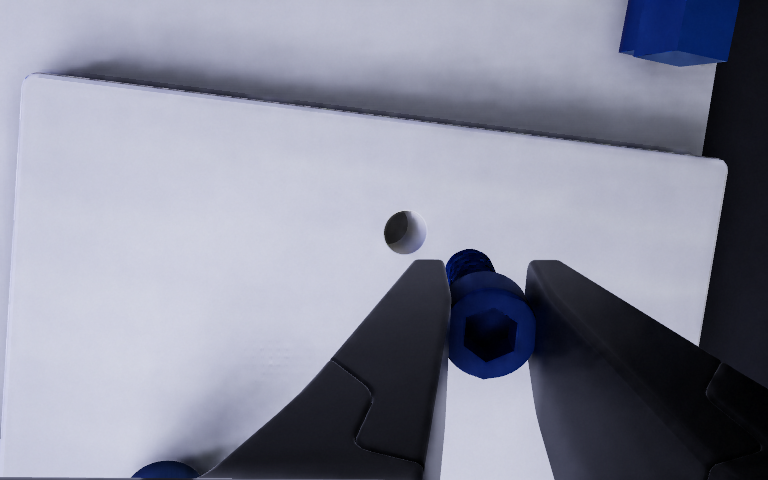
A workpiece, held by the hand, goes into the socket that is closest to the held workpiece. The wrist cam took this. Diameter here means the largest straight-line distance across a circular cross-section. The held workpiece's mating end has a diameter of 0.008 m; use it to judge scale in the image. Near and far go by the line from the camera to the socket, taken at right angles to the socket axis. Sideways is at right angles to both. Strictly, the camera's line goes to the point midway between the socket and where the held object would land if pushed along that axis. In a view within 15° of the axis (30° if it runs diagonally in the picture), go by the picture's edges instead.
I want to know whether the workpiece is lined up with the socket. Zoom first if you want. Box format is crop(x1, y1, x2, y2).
crop(320, 120, 630, 430)
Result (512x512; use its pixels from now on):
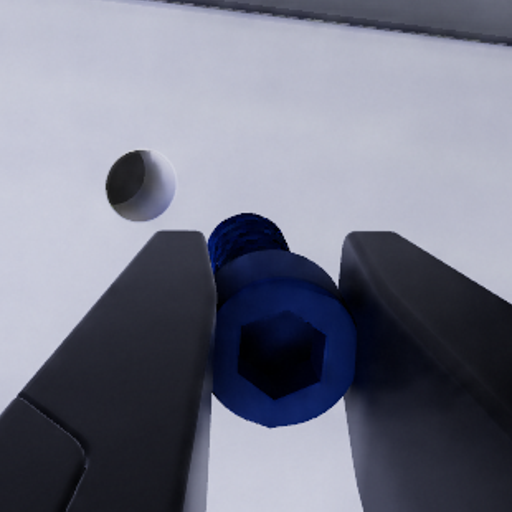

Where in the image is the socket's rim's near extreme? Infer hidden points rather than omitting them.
(110, 170)

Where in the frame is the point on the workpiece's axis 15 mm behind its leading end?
(262, 299)

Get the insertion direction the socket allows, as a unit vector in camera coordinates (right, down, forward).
[-0.25, -0.14, 0.96]

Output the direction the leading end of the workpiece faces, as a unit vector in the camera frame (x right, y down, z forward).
[0.01, -0.25, 0.97]

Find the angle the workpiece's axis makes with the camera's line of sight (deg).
18 degrees

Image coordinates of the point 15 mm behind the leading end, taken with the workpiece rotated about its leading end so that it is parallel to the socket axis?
(304, 281)

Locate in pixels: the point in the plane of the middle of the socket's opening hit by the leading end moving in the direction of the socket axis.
(146, 199)

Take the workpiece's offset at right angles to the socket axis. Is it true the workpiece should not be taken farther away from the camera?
Yes

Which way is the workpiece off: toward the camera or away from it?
Away from the camera, 1 mm.

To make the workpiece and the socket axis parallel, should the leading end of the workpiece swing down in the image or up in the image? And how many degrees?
down, 12 degrees

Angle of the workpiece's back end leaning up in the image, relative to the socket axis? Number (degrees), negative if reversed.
-12

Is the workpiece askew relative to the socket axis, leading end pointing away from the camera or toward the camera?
away

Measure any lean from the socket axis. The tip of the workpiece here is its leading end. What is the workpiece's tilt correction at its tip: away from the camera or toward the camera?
The tip needs 10° toward the camera.
